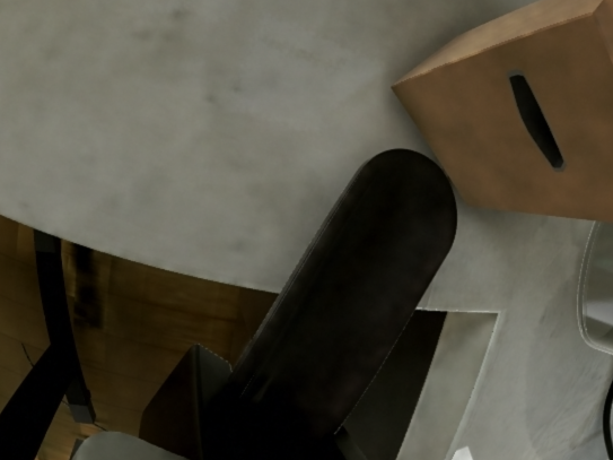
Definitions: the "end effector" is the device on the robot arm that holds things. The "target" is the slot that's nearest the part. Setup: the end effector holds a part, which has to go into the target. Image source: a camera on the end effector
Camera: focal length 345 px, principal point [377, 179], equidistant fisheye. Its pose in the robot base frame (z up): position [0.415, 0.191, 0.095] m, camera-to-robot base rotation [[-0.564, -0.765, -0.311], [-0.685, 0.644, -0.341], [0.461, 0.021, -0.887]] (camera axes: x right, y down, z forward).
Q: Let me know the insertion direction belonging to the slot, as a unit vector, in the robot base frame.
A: [0.00, -1.00, 0.00]

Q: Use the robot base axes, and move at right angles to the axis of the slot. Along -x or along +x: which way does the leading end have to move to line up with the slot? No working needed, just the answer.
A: -x

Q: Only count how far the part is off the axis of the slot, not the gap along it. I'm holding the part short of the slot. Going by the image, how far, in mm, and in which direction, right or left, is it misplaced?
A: 10.5 mm, left

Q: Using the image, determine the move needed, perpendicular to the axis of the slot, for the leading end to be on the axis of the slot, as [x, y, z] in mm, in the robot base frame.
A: [-8.8, 0.0, 5.7]

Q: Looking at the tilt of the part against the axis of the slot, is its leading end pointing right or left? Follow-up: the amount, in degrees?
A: 12.4° left

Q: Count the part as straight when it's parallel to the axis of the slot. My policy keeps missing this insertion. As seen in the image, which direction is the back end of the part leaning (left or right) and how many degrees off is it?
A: Right, 12.4 degrees

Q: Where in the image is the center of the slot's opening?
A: [535, 124]

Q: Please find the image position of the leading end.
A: [434, 166]

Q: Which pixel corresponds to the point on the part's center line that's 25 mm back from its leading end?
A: [368, 276]

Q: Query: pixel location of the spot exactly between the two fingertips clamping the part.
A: [241, 419]

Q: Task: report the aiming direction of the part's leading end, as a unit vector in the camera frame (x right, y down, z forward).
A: [0.51, -0.77, 0.37]

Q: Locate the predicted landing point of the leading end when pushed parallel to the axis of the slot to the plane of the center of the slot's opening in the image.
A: [501, 96]
